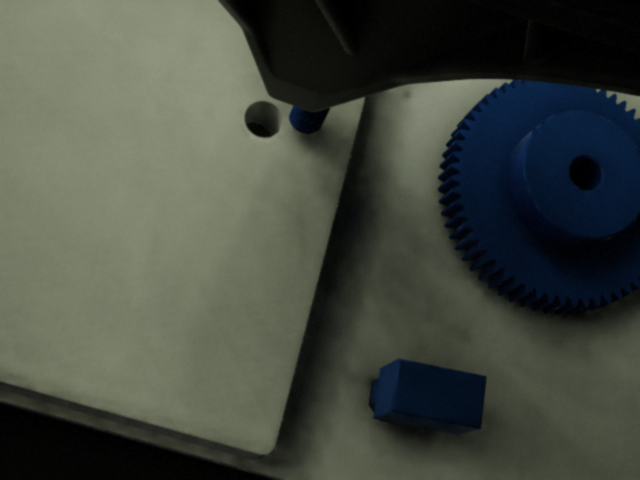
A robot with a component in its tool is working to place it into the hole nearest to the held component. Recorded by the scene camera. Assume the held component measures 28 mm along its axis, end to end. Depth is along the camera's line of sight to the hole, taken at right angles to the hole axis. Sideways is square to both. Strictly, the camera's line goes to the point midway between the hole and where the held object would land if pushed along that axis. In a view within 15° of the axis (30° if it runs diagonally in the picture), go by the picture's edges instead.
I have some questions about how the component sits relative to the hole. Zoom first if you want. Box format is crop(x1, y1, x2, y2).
crop(180, 20, 390, 230)
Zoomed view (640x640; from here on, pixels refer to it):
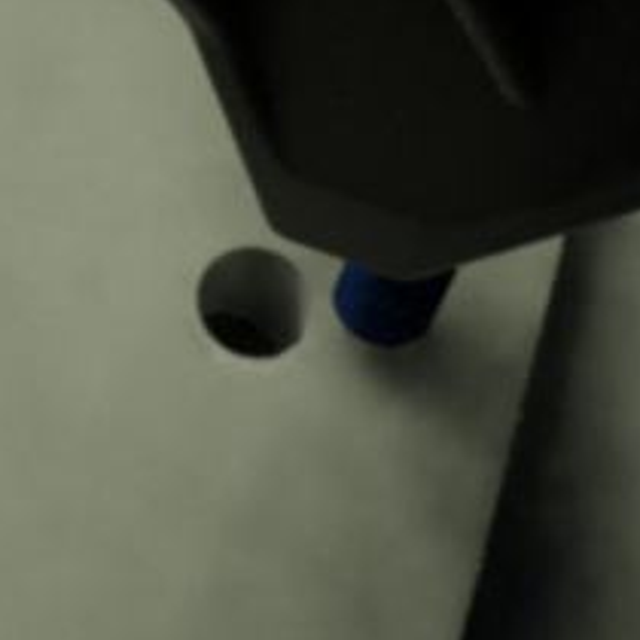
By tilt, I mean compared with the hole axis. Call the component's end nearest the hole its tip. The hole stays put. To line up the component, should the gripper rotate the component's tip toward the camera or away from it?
Rotate the tip 7° away from the camera.
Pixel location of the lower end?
(383, 302)
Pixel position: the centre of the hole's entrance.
(255, 302)
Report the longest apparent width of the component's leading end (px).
104
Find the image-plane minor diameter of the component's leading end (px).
88
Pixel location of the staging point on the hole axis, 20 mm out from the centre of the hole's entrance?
(305, 200)
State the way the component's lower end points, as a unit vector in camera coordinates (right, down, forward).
[-0.24, 0.38, 0.90]
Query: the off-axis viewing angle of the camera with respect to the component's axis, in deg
32
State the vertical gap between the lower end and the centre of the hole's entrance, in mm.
2.7
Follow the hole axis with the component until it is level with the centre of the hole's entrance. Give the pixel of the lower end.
(376, 315)
